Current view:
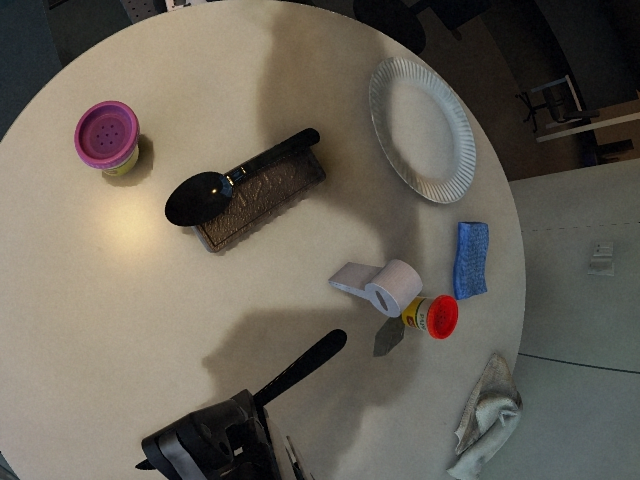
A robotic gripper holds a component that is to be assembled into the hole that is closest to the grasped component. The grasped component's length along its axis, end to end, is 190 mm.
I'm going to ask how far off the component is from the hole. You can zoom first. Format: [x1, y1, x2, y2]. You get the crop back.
[250, 250, 440, 440]
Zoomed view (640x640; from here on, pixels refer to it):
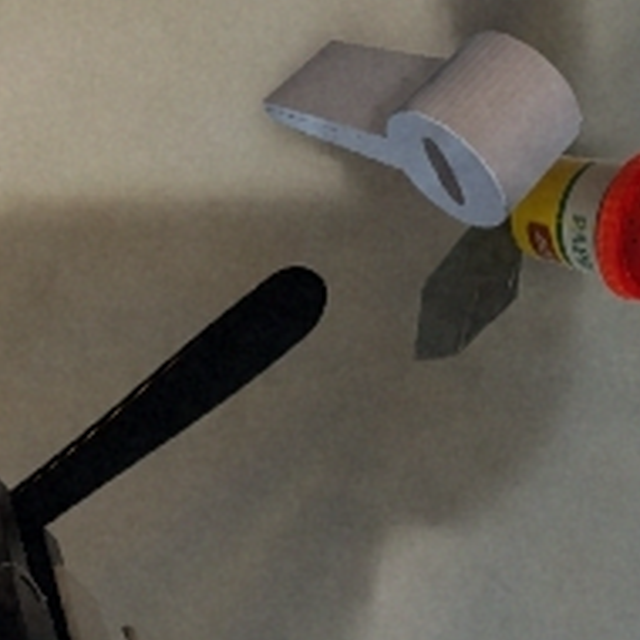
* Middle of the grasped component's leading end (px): (321, 279)
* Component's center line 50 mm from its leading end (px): (140, 424)
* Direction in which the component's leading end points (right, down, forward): [0.77, -0.52, 0.38]
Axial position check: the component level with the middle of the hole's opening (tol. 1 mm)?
No
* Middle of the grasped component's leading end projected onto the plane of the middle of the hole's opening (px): (448, 153)
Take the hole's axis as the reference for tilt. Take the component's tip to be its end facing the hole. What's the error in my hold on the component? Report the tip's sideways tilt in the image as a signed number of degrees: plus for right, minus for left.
4°
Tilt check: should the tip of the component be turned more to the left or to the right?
left
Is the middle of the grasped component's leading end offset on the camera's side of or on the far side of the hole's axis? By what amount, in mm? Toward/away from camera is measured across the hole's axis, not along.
Camera's side, 9.4 mm
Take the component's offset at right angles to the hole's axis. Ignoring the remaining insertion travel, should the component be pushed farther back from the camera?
Yes.
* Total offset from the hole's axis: 9.6 mm
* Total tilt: 4 degrees
